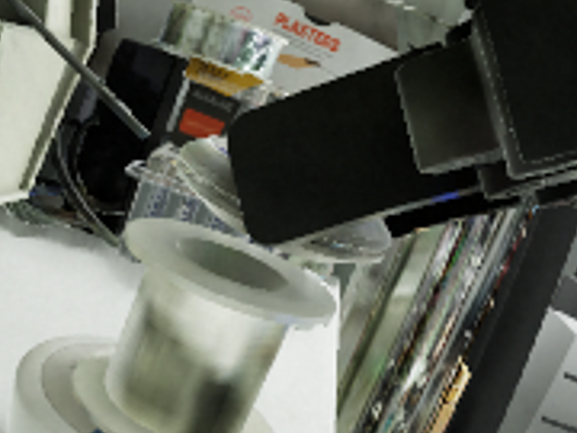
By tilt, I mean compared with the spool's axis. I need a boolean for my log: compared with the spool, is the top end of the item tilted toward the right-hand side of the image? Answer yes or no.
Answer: yes
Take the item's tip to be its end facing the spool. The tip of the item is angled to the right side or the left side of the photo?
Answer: It is angled to the left side.
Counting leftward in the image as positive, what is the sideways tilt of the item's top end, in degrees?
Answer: -3°
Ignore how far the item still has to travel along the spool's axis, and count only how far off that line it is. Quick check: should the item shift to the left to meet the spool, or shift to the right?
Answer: It should shift to the left.
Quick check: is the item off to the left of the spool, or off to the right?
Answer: It's off to the right.
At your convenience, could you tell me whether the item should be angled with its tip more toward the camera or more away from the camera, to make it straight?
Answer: Toward
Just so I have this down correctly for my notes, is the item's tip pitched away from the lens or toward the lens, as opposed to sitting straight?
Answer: Away
